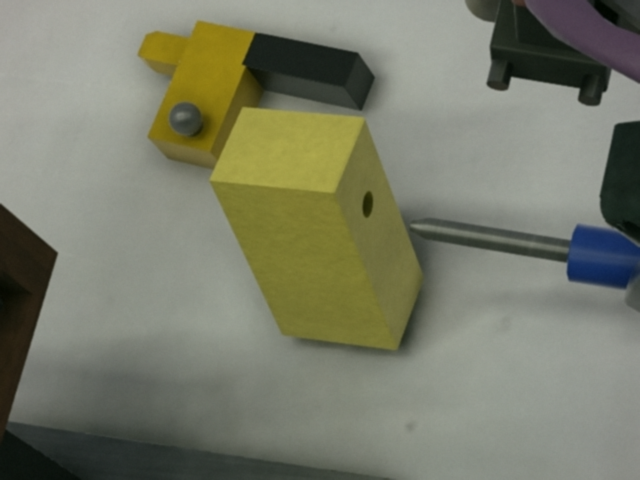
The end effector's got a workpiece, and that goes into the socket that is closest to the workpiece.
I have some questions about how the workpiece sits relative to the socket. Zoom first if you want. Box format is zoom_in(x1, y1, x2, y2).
zoom_in(300, 90, 530, 320)
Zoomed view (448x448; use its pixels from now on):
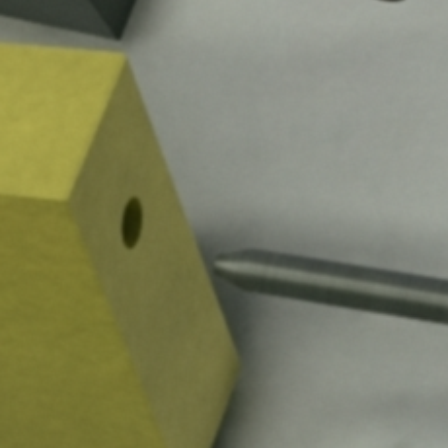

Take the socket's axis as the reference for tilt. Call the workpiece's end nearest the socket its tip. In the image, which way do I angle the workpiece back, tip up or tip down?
Tip down

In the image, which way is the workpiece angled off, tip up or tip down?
Tip up

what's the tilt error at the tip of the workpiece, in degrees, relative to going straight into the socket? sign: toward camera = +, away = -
+8°

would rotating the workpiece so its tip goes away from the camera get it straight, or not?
yes

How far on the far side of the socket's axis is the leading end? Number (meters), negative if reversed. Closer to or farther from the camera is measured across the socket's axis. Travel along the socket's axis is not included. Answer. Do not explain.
-0.002

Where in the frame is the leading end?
(214, 264)

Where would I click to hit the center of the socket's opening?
(132, 223)

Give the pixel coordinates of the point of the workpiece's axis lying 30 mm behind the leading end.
(432, 299)

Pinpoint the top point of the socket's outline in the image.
(134, 196)

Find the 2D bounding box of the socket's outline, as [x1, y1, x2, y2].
[121, 196, 142, 249]

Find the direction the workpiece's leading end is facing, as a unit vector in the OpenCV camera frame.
[-0.95, -0.16, 0.27]

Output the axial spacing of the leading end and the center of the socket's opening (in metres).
0.014 m

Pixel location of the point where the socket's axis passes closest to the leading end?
(224, 232)

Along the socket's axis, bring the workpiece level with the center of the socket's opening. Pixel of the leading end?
(121, 254)
